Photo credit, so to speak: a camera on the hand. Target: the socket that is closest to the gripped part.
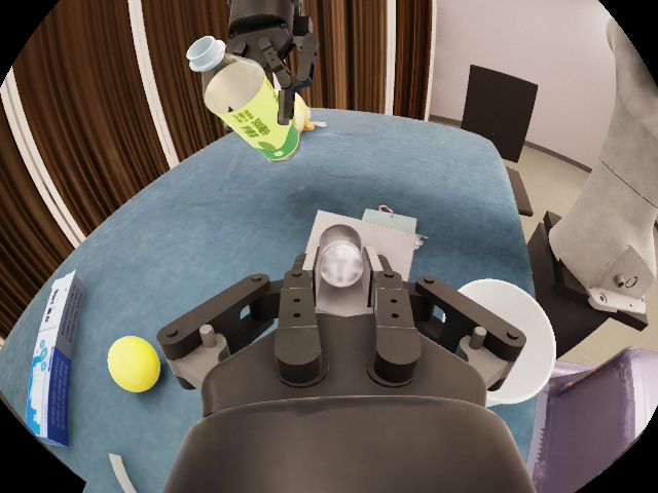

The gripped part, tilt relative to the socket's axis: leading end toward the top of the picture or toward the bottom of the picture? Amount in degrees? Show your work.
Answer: Leading end at (341, 261)
10 mm back along its center line: (341, 266)
If it were straight, that would be at (341, 258)
The difference has a component of 7.8 px toward the bottom of the picture
At about 1.6 px/mm, that's 7.8 / 1.6 = 4.9 mm
Its rear end leans asin(4.9 / 10) = 29° that way, so its leading end points toward the top of the picture
Answer: up, 29 degrees
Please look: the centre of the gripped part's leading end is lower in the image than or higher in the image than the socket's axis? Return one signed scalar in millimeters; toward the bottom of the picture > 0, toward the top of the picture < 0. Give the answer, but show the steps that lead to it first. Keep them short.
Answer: Leading end at (341, 261), socket at (340, 244)
Gap along the axis ≈ 10.1 mm
Pushed straight in, it lands at (341, 264)
Its miss has a component of 20.0 px toward the bottom of the picture
Scale that way ≈ 1.4 px/mm
Offset = 20.0 / 1.4 = 14.3 mm
Answer: 14.3
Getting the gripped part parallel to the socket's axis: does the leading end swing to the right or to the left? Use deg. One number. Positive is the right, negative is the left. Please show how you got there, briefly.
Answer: Leading end at (341, 261)
10 mm back along its center line: (341, 266)
If it were straight, that would be at (341, 258)
The difference has a component of 0.2 px to the right
At about 1.63 px/mm, that's 0.2 / 1.63 = 0.1 mm
Its rear end leans asin(0.1 / 10) = 1° that way, so its leading end points to the left
Answer: 1
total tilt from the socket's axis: 29 degrees
